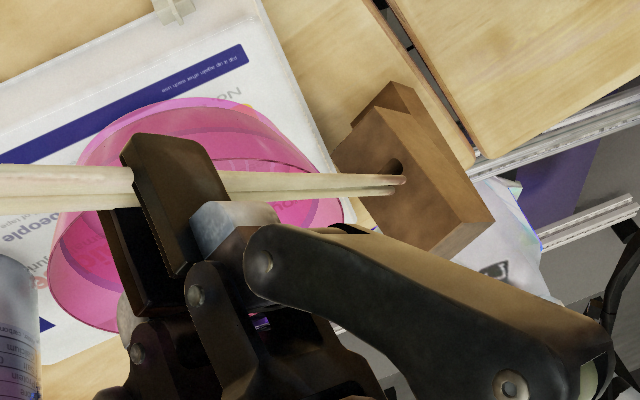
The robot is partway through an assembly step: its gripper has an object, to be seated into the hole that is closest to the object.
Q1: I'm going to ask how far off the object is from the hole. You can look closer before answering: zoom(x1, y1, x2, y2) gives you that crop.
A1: zoom(340, 130, 460, 250)
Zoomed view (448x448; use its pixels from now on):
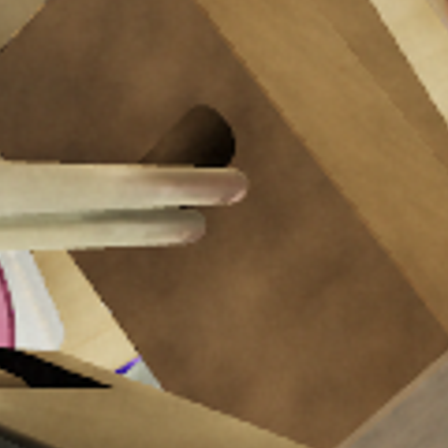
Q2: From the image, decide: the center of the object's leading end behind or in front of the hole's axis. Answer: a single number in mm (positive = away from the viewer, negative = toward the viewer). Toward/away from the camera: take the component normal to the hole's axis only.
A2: -9
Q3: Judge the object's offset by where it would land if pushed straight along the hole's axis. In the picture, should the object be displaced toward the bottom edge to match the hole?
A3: No
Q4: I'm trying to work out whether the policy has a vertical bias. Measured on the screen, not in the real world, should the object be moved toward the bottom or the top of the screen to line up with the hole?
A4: Top
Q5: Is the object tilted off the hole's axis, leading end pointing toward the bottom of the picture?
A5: No
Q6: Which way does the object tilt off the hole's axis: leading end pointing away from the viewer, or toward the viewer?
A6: Away
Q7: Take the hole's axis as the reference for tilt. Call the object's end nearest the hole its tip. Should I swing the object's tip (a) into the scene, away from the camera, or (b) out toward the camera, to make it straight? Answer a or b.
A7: b
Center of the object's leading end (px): (215, 206)
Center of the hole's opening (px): (182, 163)
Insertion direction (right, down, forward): [0.61, 0.01, 0.79]
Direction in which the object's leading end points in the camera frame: [0.58, -0.02, 0.82]
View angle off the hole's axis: 31 degrees
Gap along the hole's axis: 7 mm
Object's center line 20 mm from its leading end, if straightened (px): (118, 200)
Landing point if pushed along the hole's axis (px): (246, 207)
